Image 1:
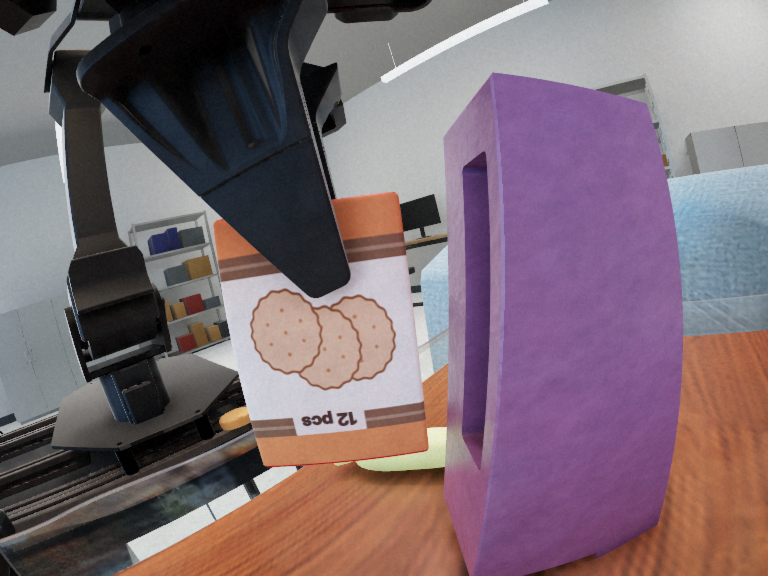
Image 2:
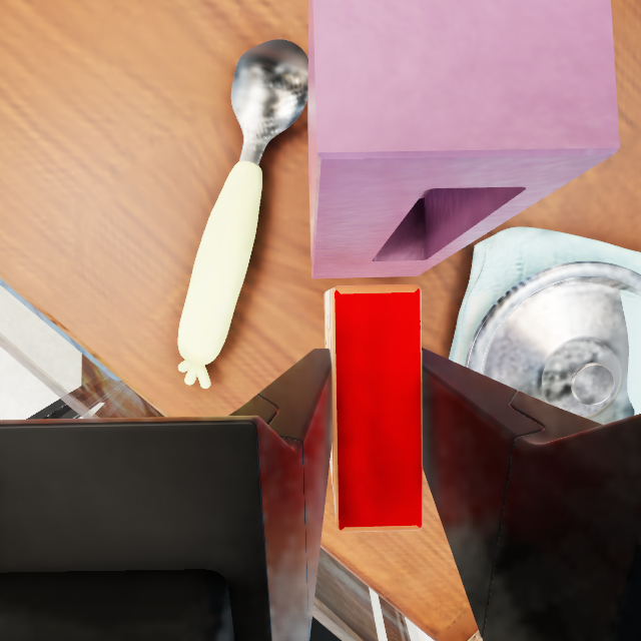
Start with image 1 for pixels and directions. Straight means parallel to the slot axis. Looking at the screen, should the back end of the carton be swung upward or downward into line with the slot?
upward
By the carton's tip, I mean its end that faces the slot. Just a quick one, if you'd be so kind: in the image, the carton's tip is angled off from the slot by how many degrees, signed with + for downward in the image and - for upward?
-6°
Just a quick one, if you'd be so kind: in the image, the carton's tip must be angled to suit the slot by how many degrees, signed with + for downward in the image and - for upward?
+6°
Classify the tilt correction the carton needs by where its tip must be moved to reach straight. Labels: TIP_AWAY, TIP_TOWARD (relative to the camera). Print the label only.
TIP_AWAY
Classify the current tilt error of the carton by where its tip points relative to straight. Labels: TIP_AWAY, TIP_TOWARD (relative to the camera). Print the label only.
TIP_TOWARD
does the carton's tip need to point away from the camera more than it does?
yes
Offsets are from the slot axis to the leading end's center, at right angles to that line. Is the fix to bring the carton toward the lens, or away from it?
Toward the lens, 18 mm.
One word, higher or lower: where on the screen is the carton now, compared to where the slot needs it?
lower
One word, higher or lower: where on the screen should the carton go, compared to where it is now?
higher
